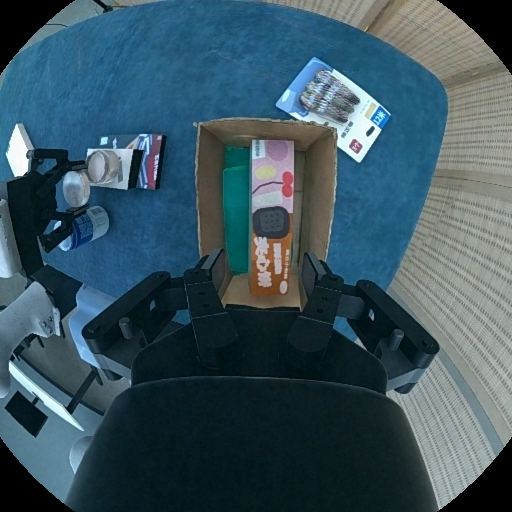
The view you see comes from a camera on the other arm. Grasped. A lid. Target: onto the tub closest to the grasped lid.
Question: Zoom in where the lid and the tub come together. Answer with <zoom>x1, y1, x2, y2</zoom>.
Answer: <zoom>30, 150, 150, 270</zoom>
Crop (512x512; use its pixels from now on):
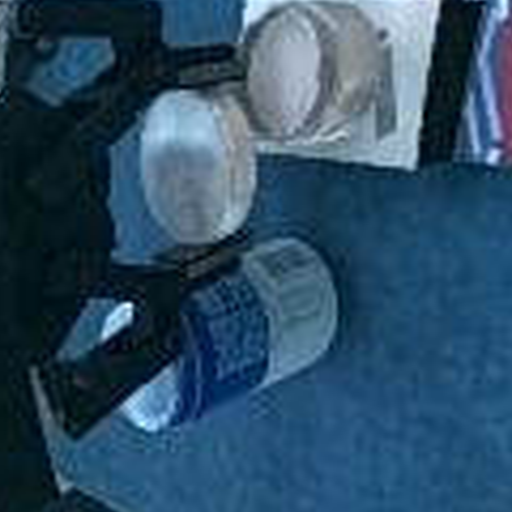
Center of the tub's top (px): [272, 73]
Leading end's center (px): [207, 160]
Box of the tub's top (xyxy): [229, 5, 320, 141]
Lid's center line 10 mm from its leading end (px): [188, 166]
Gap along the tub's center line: 23 mm
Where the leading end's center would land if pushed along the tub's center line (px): [248, 152]
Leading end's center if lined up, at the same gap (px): [231, 76]
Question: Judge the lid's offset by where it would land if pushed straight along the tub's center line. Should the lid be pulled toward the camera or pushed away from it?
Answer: pulled
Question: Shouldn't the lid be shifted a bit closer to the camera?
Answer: Yes
